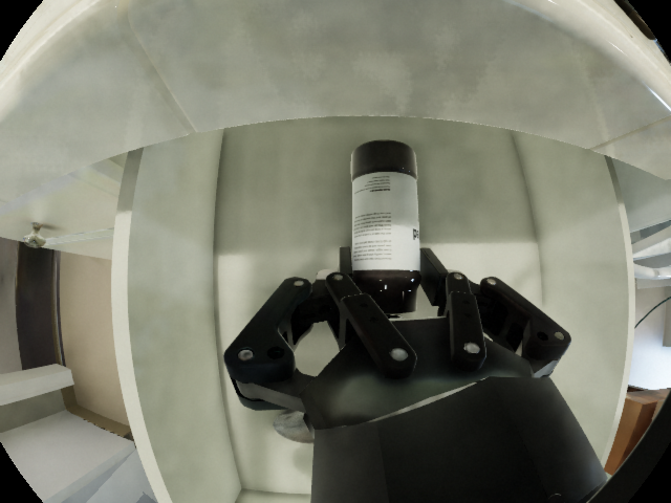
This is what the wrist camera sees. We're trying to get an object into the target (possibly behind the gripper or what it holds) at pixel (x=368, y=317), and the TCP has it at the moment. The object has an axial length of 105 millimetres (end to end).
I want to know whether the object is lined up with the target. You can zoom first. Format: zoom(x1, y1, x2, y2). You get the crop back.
zoom(260, 110, 530, 380)
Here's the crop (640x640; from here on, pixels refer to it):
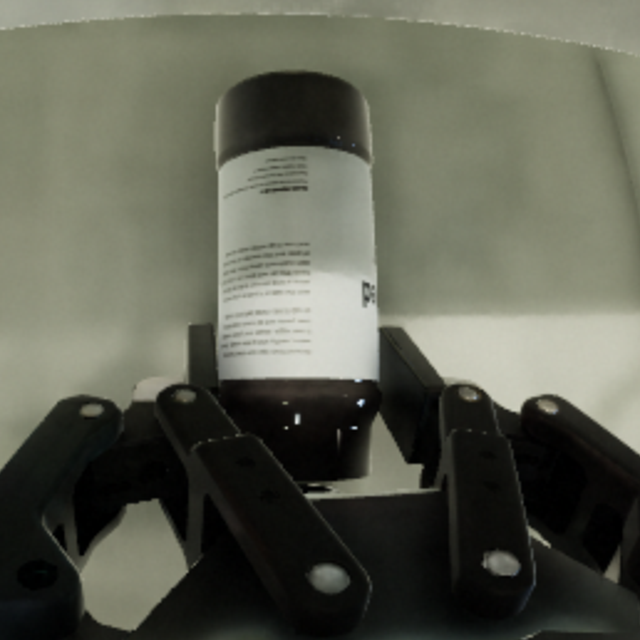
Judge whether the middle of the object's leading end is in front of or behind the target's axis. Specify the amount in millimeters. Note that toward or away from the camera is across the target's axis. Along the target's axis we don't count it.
Can't tell exactly from this view: probably between 15 mm in front and 10 mm behind. I'd look again from closer, or from another side.
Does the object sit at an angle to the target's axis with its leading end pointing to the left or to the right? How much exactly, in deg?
0.7° left
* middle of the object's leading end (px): (296, 473)
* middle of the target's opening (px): (257, 490)
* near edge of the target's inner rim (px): (255, 499)
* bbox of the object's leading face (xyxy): [223, 466, 370, 481]
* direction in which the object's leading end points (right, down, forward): [-0.02, 0.99, -0.12]
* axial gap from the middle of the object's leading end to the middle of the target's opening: 5 mm
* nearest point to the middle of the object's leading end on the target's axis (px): (258, 472)
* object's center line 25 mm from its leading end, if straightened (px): (296, 379)
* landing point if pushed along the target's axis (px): (296, 491)
